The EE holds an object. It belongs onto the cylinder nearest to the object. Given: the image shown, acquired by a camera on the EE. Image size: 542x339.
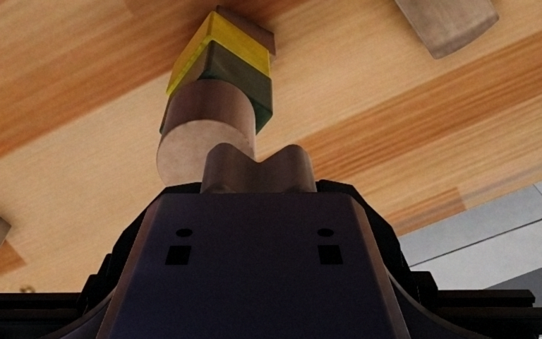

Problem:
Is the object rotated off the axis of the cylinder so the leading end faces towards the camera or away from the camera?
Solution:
Away

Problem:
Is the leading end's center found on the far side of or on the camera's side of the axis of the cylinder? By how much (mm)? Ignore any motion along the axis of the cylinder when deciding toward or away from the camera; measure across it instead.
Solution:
6 mm to the camera's side

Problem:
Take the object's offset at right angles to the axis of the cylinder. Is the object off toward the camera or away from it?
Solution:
toward
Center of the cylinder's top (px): x=206, y=164
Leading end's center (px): x=257, y=190
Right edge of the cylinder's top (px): x=256, y=168
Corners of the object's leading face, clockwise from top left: x=206, y=141, x=311, y=144, x=306, y=236, x=206, y=234
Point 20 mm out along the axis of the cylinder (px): x=200, y=204
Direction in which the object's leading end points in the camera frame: [-0.02, -0.41, 0.91]
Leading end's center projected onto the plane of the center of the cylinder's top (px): x=258, y=148
